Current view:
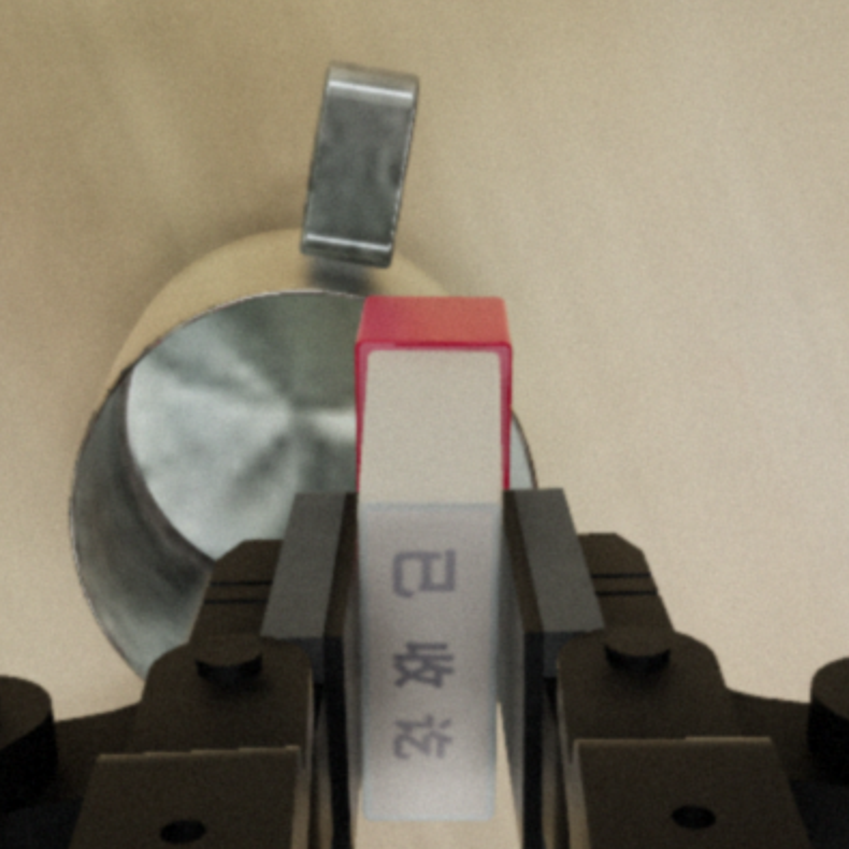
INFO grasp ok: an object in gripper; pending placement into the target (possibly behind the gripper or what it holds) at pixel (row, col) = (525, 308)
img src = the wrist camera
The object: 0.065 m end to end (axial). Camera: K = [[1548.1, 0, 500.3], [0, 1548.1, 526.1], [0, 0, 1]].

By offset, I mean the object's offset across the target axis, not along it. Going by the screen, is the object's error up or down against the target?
The error is up on the screen.
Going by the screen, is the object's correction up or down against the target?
The correction is down on the screen.
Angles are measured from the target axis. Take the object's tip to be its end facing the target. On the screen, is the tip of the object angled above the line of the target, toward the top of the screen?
Yes
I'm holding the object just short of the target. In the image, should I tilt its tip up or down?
Down
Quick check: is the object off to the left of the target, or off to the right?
It's off to the right.
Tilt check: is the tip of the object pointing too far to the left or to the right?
right
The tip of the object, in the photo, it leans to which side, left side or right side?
right
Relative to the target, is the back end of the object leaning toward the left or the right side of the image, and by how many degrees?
Toward the left side, 5 degrees
